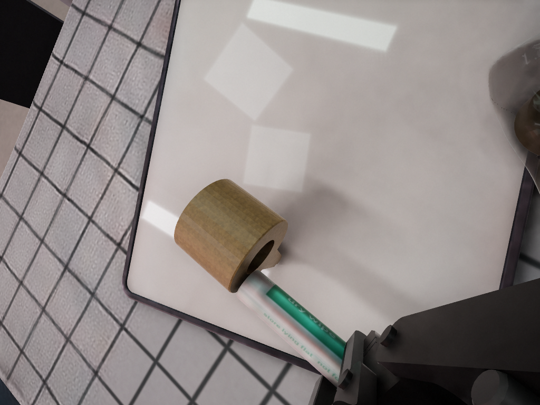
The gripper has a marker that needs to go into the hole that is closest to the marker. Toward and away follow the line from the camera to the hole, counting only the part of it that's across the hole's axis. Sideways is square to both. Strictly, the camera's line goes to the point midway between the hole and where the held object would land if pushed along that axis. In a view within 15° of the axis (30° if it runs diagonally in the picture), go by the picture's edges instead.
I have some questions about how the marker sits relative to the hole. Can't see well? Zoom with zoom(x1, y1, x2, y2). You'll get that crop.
zoom(190, 190, 370, 370)
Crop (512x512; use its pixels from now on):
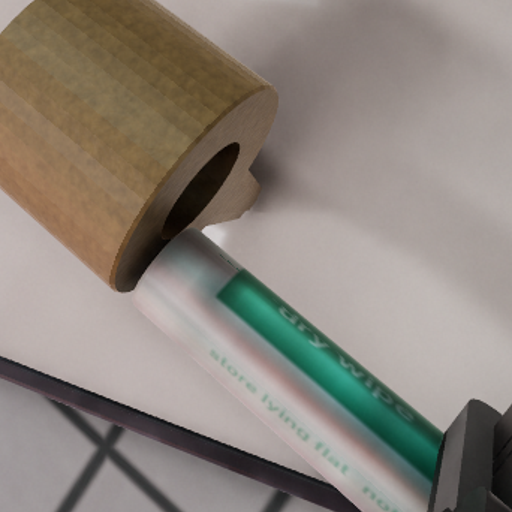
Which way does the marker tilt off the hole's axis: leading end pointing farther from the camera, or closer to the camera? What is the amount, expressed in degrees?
0 degrees
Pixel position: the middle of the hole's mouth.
x=201, y=191
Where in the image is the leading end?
x=160, y=261
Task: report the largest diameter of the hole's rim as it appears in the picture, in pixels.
122
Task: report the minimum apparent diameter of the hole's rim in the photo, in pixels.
28
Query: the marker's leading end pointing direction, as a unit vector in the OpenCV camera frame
[-0.77, -0.56, 0.31]
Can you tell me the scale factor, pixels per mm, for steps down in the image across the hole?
6.4
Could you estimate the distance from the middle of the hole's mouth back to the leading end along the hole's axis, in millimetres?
1
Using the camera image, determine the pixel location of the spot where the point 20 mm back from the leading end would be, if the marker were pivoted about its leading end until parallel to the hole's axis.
x=260, y=348
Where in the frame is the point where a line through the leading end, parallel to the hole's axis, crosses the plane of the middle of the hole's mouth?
x=154, y=255
